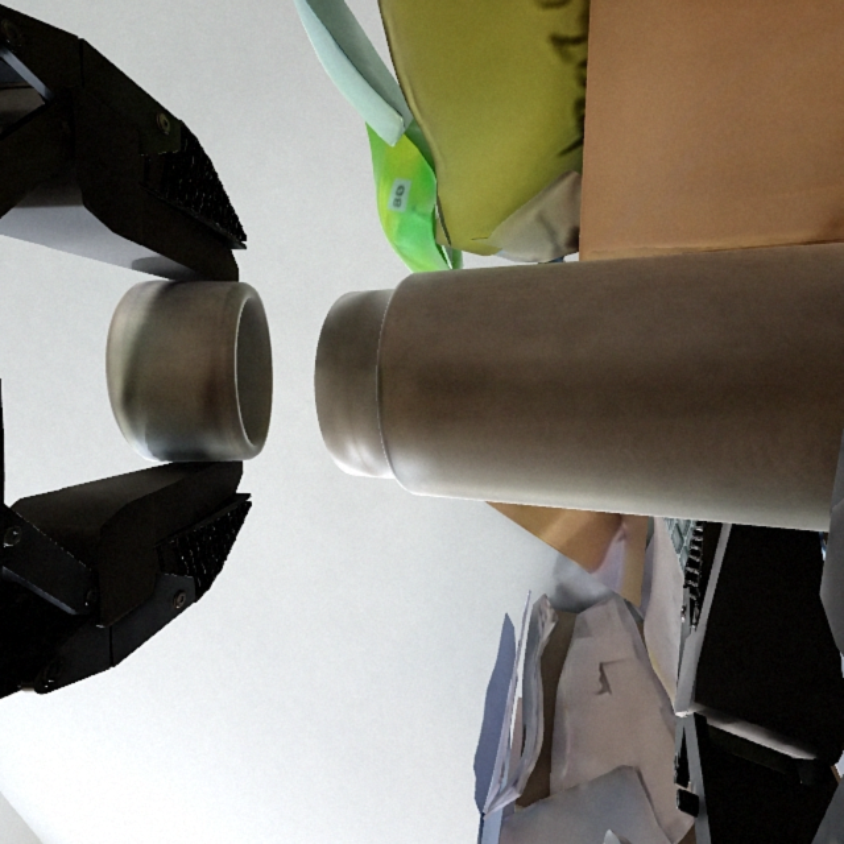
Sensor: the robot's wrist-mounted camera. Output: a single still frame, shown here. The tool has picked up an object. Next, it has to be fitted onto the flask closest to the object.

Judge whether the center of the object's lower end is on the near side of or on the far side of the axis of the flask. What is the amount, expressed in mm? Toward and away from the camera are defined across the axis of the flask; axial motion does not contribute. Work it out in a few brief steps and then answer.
Leading end at [256, 372], flask at [360, 385]
Gap along the axis ≈ 47.2 mm
Pushed straight on, it lands at [378, 371]
Its miss has a component of 17.7 px to the far side
Scale that way ≈ 1.37 px/mm
Offset = 17.7 / 1.37 = 12.9 mm
Final answer: far side, 12.9 mm

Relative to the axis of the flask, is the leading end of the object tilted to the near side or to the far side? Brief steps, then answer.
Leading end at [256, 372]
30 mm back along its center line: [167, 372]
If it were straight, that would be at [190, 373]
The difference has a component of 28.8 px to the near side
At about 2.23 px/mm, that's 28.8 / 2.23 = 12.9 mm
Its back end leans asin(12.9 / 30) = 25° that way, so its leading end points to the far side
Final answer: far side
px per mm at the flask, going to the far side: 1.5
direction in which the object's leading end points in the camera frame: [0.99, -0.01, 0.12]
